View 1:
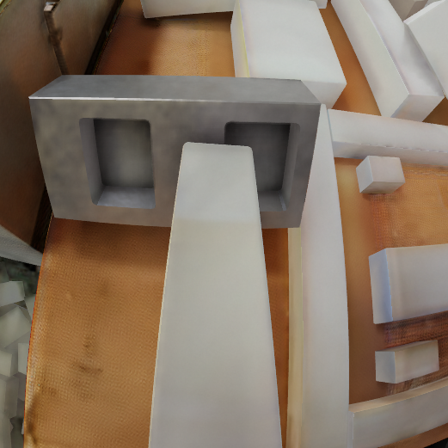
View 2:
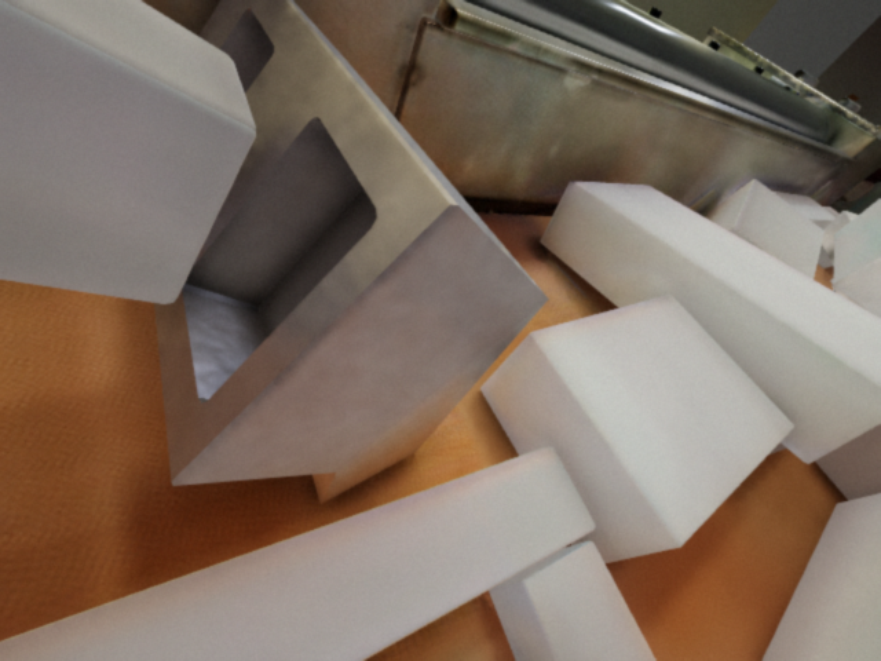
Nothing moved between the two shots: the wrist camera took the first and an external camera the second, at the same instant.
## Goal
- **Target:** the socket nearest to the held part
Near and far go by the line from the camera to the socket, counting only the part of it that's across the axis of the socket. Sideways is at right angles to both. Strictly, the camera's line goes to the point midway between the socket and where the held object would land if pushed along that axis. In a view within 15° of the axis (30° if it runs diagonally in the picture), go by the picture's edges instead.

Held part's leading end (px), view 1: (214, 180)
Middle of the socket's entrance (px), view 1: (259, 170)
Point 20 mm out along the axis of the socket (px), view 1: (264, 193)
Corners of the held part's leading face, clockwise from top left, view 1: (184, 140), (252, 145), (239, 213), (182, 210)
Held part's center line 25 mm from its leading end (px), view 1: (213, 221)
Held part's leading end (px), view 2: (205, 187)
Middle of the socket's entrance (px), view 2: (259, 256)
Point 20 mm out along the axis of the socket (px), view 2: (136, 203)
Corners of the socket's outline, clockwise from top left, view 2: (316, 112), (381, 217), (200, 408), (180, 282)
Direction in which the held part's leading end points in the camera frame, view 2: [0.66, 0.13, 0.74]
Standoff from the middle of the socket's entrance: 6 mm
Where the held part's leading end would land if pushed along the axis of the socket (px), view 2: (233, 202)
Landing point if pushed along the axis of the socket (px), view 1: (214, 174)

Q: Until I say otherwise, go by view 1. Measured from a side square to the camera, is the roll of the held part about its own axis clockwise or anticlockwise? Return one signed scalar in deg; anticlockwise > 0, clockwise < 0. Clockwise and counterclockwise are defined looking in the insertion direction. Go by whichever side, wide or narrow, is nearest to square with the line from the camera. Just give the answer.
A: -3

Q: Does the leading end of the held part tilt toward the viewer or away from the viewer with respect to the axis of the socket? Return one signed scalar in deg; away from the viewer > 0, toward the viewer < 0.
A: -10

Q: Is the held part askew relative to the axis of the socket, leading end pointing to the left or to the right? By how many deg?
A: 2° right

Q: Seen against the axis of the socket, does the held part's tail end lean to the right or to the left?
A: Left

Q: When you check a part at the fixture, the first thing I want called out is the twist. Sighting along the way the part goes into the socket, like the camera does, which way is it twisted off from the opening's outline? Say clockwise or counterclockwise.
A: clockwise

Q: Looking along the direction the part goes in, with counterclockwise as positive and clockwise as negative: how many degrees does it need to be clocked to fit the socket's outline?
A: 3°

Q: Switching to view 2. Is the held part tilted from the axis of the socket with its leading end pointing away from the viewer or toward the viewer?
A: Toward

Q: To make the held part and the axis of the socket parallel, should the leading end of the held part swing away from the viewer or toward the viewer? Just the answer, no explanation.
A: Away

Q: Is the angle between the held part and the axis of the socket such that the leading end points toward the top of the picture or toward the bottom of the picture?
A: Up

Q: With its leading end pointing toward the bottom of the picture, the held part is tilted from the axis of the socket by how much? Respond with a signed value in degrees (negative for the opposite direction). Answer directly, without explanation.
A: -9
